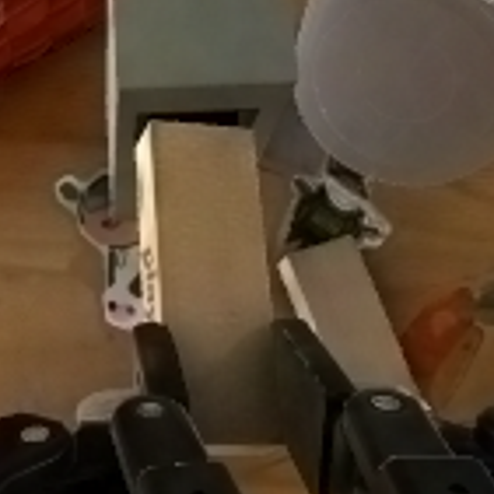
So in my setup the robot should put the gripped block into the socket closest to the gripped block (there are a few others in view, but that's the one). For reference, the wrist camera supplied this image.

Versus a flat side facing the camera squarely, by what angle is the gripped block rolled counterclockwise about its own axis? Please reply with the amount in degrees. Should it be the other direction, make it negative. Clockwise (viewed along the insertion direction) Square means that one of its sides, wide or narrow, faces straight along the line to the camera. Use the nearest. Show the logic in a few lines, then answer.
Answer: Across its leading end, its midline runs from (141, 134) to (242, 142)
Square to the camera, that would run from (140, 144) to (246, 133)
So it's rolled about 20° clockwise
Answer: -20
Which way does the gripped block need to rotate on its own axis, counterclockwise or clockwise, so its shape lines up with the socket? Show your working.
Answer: Across its leading end, its midline runs from (141, 134) to (242, 142)
Matched to the socket, that would run from (140, 140) to (245, 137)
So it's rolled about 12° clockwise
Answer: Counterclockwise
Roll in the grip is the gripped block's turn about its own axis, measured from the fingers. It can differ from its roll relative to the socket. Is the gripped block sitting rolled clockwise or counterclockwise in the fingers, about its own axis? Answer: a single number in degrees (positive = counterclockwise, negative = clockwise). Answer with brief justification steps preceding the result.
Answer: Across its leading end, its midline runs from (141, 134) to (242, 142)
Square in the fingers, that would run from (140, 139) to (245, 138)
So it's rolled about 10° clockwise
Answer: -10
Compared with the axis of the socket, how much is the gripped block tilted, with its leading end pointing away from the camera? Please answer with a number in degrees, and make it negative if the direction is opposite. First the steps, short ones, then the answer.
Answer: If it were straight, the gripped block would be seen about 67° from end-on
It's seen about 59° from end-on
Its rear end leans 67 - 59 = 8° towards the camera, so its leading end points away from the camera
Answer: 8
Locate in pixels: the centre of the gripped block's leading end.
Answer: (192, 138)
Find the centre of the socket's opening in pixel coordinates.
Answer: (194, 125)
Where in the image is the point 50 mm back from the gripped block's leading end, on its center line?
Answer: (208, 338)
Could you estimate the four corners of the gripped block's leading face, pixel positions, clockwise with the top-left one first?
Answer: (149, 118), (253, 127), (232, 157), (135, 149)
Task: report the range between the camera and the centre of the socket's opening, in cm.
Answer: 21.1 cm
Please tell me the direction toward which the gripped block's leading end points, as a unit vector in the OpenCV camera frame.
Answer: [-0.02, -0.94, 0.34]
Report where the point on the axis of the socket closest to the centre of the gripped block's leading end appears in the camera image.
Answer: (197, 161)
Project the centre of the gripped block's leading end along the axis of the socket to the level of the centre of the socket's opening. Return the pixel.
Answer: (190, 99)
